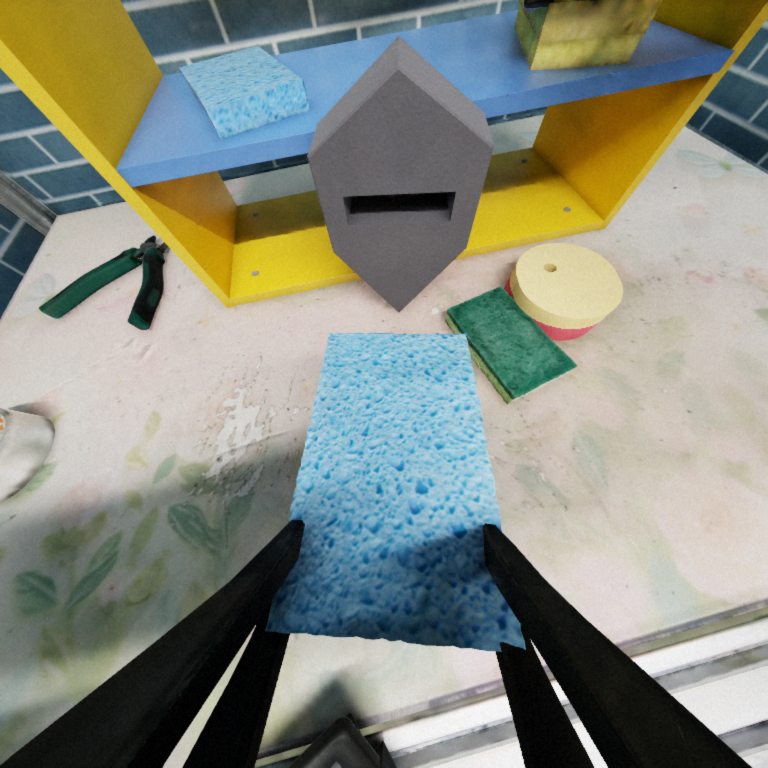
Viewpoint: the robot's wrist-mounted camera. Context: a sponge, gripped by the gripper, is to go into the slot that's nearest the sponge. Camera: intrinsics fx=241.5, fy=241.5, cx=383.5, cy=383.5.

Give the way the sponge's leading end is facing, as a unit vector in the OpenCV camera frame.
[0.04, -0.85, 0.53]
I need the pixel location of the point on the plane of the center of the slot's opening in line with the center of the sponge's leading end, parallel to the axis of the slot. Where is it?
(398, 213)
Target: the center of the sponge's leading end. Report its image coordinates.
(396, 340)
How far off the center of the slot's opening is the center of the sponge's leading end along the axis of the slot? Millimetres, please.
116.1 mm
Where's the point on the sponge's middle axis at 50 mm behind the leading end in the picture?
(394, 422)
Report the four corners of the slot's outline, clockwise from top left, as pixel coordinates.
(342, 196), (456, 191), (450, 221), (348, 225)
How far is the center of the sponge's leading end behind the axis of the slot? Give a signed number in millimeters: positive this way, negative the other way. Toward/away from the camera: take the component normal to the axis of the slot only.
+3.1
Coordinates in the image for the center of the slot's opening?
(398, 209)
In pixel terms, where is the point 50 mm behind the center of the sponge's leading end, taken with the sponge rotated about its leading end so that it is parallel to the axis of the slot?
(394, 427)
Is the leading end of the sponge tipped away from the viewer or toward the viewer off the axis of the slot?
Away
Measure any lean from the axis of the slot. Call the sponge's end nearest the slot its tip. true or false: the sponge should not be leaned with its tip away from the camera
true
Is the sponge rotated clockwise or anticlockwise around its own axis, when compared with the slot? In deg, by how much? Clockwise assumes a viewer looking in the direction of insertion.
Clockwise, 1°
